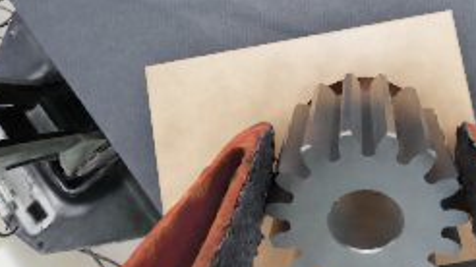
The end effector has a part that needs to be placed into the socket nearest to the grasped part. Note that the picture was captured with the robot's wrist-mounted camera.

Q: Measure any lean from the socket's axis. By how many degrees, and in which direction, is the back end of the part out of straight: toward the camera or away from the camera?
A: 19.3°, away from the camera

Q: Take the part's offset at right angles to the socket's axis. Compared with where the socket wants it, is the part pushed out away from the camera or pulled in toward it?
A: Pulled in

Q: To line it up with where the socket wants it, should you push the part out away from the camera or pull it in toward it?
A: Push out
